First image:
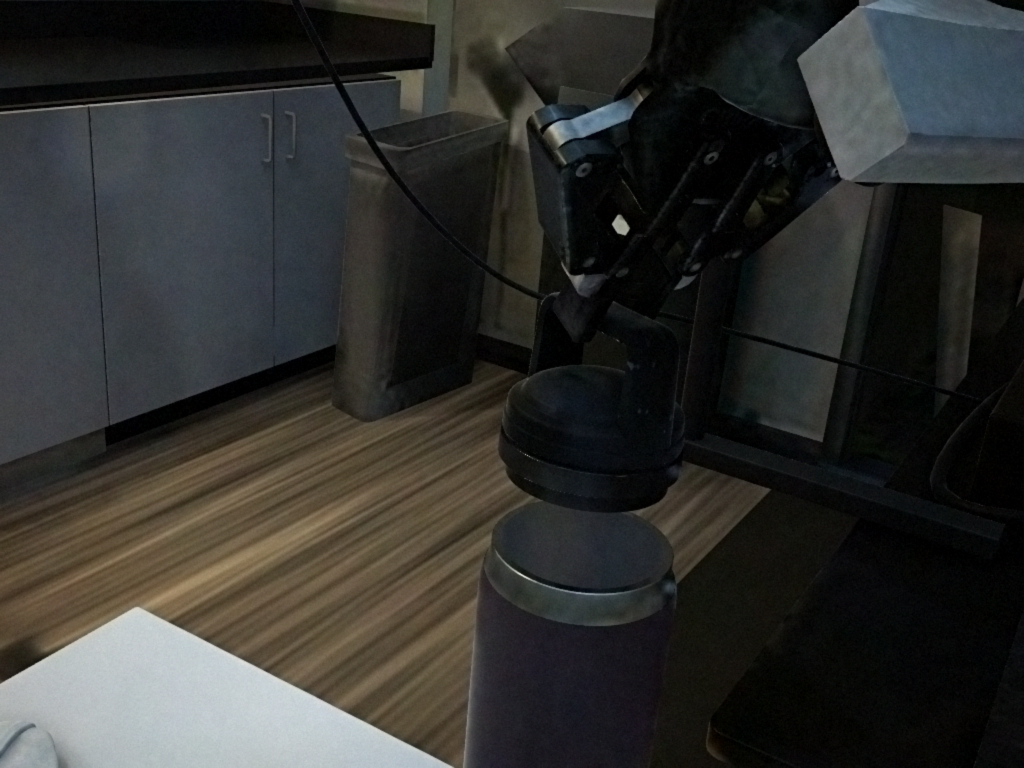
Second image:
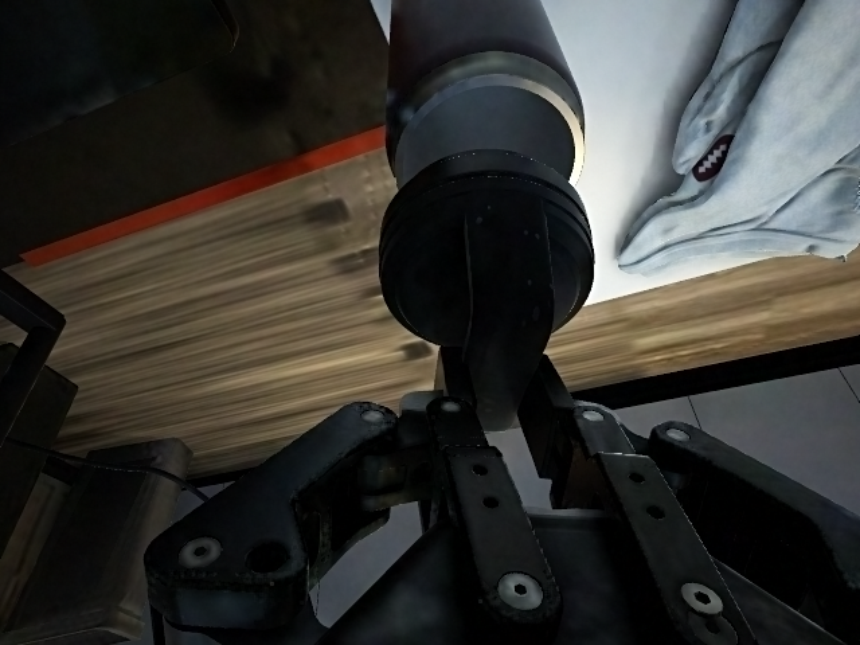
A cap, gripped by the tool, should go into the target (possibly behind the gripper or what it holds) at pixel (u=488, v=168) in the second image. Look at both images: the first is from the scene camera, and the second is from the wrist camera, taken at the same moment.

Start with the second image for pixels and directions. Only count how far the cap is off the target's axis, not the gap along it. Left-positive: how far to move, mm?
-6.2 mm
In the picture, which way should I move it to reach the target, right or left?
right
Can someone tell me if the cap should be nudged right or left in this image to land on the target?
It should be nudged right.
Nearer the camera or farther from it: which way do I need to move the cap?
Nearer the camera.
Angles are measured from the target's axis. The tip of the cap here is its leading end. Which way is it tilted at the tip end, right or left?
right
